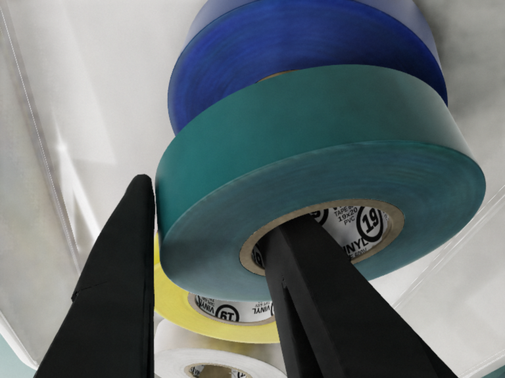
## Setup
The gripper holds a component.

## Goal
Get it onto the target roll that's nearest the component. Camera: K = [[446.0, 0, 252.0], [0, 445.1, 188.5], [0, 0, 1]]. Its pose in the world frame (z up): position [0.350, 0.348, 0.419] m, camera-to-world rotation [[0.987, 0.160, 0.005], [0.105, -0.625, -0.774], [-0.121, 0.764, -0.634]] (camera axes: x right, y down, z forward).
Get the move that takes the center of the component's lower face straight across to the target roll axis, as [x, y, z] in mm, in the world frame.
[-1.2, -0.8, 0.0]
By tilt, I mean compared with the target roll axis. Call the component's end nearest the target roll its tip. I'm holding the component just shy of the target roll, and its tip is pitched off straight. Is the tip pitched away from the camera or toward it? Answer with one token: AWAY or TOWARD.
TOWARD
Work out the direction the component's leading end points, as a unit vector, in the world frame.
[-0.30, 0.09, -0.95]
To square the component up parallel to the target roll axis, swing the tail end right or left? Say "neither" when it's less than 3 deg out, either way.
left
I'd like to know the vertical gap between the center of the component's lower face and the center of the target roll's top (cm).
1.9
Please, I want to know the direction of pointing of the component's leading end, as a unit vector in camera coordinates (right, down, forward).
[-0.17, -0.83, 0.53]
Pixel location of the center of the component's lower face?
[302, 177]
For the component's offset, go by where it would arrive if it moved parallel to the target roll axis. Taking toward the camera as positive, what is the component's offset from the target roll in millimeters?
1 mm
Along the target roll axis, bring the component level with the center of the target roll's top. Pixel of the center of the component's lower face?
[306, 126]
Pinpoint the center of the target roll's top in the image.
[301, 127]
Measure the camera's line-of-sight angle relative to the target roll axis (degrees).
42
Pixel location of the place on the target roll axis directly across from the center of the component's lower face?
[297, 178]
